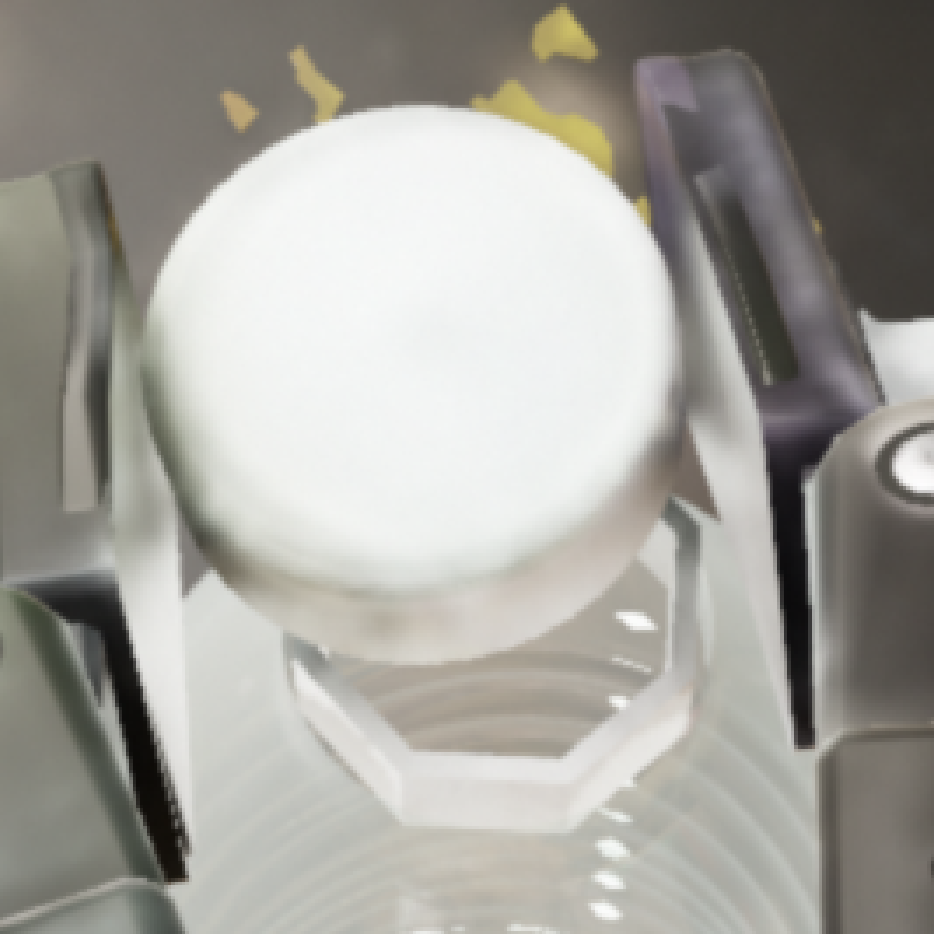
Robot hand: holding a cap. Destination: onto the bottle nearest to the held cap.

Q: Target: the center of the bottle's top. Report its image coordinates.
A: (499, 589)
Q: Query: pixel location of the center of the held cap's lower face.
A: (426, 421)
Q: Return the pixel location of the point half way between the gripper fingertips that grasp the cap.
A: (395, 244)
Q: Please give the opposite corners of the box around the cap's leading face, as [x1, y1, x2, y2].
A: [169, 191, 684, 666]
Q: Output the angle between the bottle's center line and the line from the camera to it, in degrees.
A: 23.6
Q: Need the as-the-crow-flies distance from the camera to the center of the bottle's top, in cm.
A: 19.9 cm
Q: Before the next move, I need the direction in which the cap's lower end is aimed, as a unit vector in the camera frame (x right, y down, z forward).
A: [0.01, 0.44, 0.90]
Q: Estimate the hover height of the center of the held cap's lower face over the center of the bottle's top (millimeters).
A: 3.1
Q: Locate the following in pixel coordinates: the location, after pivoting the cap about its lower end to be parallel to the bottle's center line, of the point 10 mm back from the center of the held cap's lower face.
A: (424, 339)
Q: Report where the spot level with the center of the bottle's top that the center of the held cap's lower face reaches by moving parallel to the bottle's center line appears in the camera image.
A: (427, 444)
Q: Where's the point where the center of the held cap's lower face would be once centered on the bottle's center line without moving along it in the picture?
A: (499, 566)
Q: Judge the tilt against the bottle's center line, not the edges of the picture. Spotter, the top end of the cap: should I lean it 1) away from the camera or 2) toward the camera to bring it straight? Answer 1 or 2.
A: 1
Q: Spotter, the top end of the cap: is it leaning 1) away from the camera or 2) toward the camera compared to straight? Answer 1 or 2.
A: 2
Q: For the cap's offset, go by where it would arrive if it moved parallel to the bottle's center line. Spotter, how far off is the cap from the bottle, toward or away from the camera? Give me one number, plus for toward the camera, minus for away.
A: -9.1 mm
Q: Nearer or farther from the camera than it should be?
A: farther
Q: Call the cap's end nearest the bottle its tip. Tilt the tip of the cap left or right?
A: Left
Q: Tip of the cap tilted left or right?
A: Right
